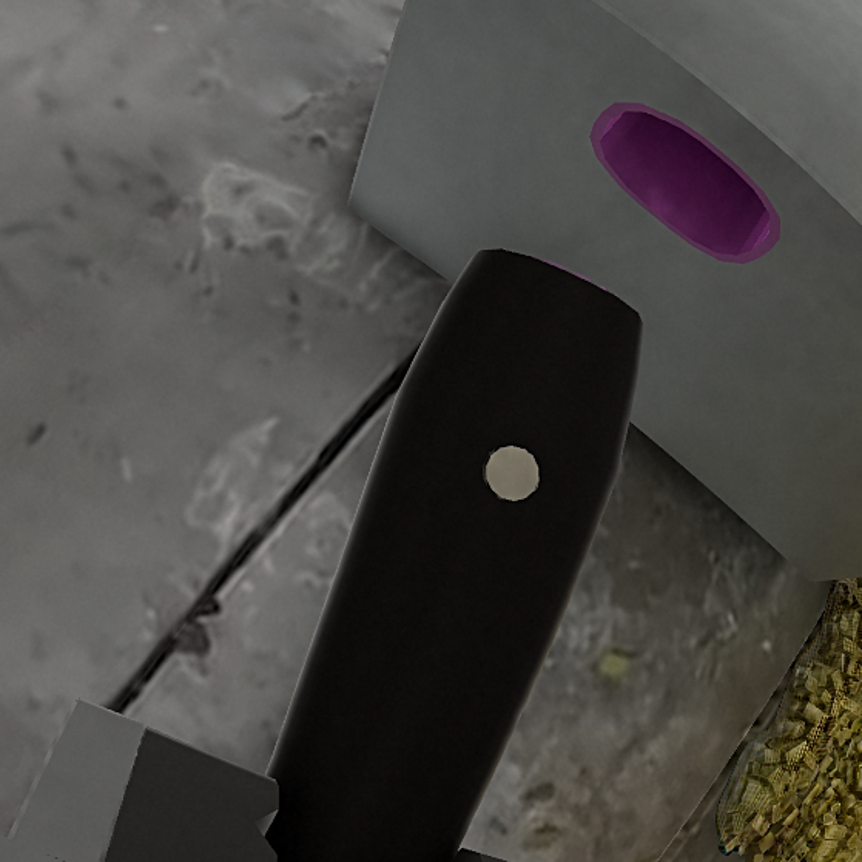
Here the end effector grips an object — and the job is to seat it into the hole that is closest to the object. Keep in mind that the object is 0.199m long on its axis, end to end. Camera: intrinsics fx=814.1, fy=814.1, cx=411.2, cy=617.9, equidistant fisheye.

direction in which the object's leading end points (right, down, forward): [0.39, -0.92, 0.07]
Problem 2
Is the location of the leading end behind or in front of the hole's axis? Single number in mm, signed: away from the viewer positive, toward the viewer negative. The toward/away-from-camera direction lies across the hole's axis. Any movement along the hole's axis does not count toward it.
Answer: -2.9
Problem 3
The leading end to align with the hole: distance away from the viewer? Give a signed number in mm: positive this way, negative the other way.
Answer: +2.9
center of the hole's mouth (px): x=684, y=184
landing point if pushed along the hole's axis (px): x=669, y=150
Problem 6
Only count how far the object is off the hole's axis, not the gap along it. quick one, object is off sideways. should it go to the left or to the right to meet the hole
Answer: to the right
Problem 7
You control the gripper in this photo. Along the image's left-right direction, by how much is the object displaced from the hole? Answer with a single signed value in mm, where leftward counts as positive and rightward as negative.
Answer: +3.1 mm
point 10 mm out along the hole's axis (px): x=641, y=244
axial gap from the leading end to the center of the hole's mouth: 20.6 mm
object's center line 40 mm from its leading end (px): x=382, y=729
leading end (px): x=568, y=284
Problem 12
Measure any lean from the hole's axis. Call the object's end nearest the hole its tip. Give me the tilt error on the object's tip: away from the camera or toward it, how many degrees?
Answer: Toward the camera, 3°
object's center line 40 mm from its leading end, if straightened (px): x=286, y=677
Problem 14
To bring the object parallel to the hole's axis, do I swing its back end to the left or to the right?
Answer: left
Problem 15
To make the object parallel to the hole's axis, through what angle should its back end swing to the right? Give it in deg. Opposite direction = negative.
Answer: -12
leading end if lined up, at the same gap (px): x=587, y=319
